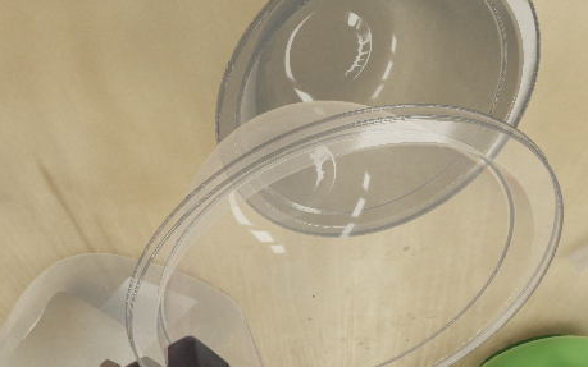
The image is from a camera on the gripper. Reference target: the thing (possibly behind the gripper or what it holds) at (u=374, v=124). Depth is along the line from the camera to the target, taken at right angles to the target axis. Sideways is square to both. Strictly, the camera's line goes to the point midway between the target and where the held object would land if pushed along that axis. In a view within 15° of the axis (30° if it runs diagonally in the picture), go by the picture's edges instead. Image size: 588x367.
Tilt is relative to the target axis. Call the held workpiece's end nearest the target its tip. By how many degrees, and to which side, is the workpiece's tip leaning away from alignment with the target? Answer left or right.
5 degrees, left
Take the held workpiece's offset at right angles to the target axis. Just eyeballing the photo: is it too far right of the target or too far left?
It's too far left.
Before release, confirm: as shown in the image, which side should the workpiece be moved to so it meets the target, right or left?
Right
